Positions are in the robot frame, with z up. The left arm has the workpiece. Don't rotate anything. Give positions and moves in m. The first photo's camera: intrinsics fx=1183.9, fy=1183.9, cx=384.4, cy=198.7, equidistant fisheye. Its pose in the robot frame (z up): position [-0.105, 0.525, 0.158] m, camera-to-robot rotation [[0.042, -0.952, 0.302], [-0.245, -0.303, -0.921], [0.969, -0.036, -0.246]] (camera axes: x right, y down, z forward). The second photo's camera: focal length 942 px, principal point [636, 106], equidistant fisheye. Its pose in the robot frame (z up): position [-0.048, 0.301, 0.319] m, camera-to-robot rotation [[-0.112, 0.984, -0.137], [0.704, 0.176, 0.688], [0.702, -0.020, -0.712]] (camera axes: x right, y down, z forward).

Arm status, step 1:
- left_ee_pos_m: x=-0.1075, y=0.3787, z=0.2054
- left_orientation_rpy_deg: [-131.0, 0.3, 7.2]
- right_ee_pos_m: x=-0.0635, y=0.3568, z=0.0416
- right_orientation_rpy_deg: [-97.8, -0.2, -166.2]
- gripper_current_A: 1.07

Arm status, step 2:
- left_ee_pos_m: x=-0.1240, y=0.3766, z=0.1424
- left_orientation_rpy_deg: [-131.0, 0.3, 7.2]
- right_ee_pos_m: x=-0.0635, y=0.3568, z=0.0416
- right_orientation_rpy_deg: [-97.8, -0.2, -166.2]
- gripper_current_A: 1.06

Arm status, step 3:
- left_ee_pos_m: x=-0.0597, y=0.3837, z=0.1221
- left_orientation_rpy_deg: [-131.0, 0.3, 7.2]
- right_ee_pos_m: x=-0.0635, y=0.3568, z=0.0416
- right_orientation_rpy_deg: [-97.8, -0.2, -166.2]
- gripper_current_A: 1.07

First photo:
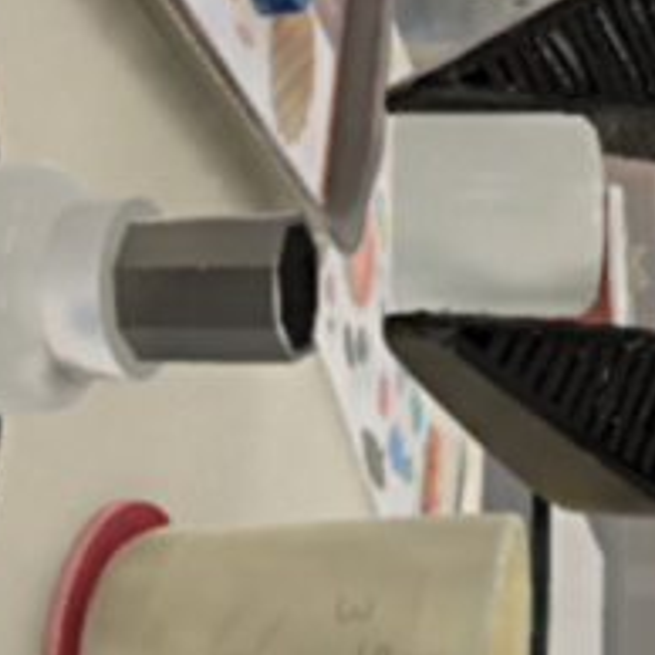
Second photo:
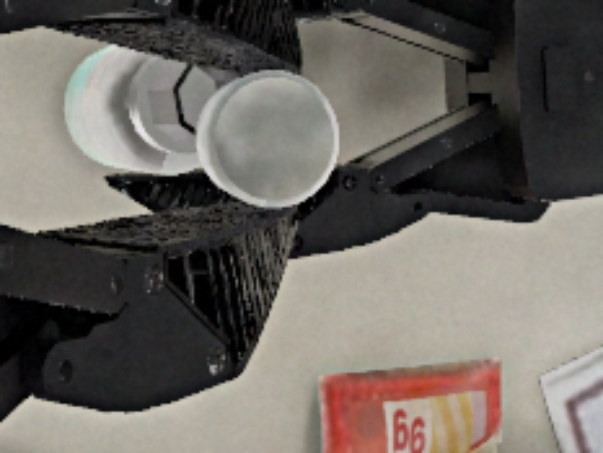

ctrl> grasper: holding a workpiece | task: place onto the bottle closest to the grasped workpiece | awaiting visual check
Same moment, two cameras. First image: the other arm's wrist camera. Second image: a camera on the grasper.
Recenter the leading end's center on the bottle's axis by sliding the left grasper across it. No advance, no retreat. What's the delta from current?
x=-0.0084, y=-0.0057, z=0.0000

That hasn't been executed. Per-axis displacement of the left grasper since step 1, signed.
x=0.0478, y=0.0050, z=-0.0833

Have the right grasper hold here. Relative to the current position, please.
x=0.0000, y=0.0000, z=0.0000

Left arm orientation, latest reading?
[-131.0, 0.3, 7.2]
